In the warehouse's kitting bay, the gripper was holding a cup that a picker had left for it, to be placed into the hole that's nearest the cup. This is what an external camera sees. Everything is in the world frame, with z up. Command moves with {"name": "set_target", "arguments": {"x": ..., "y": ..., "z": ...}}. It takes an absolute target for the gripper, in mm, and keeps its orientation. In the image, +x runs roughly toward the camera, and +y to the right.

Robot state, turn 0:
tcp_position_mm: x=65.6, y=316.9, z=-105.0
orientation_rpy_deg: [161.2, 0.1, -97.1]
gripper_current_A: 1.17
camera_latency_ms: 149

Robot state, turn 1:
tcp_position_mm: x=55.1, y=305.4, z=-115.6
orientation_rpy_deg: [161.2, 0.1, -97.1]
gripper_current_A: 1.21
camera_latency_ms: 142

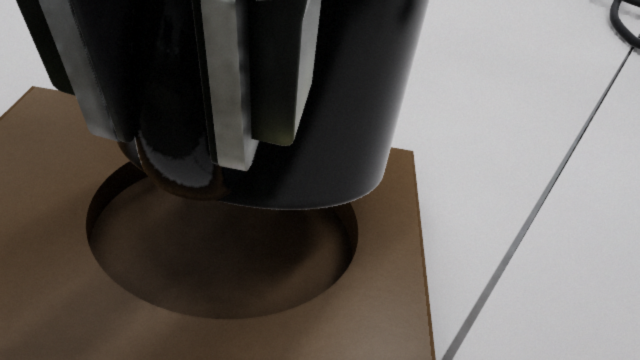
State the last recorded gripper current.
1.21 A

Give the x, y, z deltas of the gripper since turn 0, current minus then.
x=-10.5, y=-11.5, z=-10.6

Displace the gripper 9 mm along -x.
{"name": "set_target", "arguments": {"x": 46.1, "y": 305.4, "z": -115.6}}
